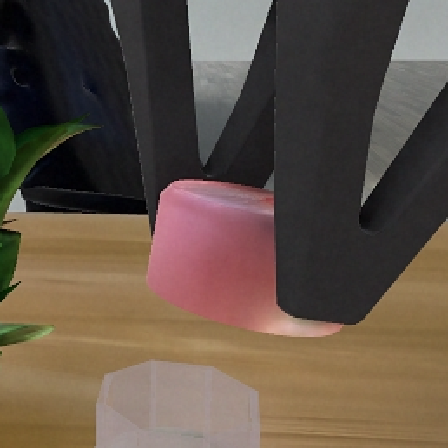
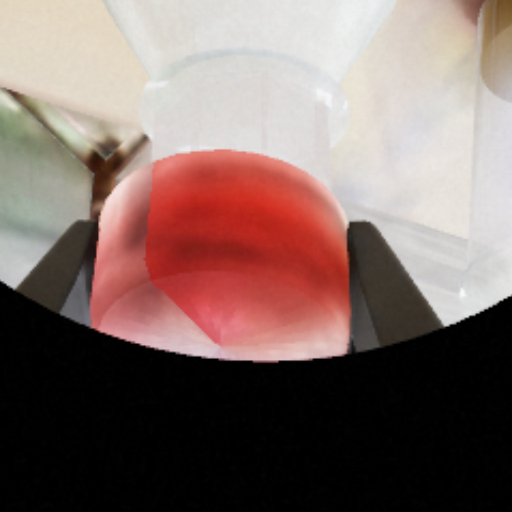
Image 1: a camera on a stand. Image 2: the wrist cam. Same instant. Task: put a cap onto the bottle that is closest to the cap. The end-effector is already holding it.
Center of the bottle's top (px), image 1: (177, 397)
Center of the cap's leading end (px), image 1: (241, 298)
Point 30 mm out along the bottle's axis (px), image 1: (181, 220)
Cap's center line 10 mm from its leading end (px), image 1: (252, 241)
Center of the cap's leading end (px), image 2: (224, 237)
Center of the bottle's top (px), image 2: (240, 199)
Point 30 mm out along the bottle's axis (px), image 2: (236, 391)
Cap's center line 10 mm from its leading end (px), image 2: (222, 299)
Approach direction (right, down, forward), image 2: [0.03, -0.88, 0.46]
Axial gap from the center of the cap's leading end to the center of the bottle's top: 14 mm
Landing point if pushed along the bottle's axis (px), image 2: (226, 146)
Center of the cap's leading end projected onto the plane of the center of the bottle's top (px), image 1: (238, 376)

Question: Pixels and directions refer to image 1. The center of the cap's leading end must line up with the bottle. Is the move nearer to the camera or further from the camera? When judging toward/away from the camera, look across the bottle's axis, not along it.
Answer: Nearer

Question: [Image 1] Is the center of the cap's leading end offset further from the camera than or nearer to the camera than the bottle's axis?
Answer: Further

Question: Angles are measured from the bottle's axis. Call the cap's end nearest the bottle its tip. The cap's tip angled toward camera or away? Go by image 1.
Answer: toward

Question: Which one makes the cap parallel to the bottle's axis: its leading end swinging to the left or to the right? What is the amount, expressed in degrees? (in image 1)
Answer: 8.5° right

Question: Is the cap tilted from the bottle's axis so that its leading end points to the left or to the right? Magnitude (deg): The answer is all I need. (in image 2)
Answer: 0.3° left

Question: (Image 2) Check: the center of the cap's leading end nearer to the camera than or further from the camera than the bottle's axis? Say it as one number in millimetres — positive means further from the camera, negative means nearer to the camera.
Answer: -13

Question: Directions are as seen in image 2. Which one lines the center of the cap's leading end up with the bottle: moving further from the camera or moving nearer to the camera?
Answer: Further
